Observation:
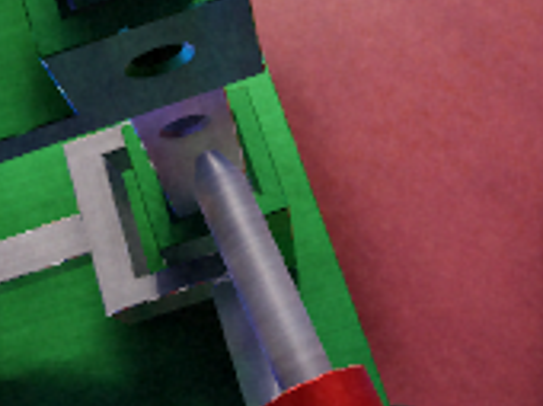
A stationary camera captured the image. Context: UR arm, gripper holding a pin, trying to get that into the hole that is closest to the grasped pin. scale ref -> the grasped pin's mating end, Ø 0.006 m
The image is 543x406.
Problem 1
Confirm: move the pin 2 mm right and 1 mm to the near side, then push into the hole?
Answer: Not yet. That move goes the wrong way. Tilt the pin's tail end 5.0 degrees left and 4.2 degrees to the far side, pivoting on its leading end. Shift the pin 2 mm left and 1 mm to the near side. Then push it straight in.
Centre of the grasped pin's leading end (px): (205, 154)
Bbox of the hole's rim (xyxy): [130, 45, 186, 73]
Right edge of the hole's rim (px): (186, 50)
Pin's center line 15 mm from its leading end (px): (258, 271)
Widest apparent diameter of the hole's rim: 59 px
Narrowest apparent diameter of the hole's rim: 21 px
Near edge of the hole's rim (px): (154, 49)
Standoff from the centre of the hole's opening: 12 mm
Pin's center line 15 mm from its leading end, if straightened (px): (247, 278)
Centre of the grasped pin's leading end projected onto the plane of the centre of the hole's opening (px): (173, 58)
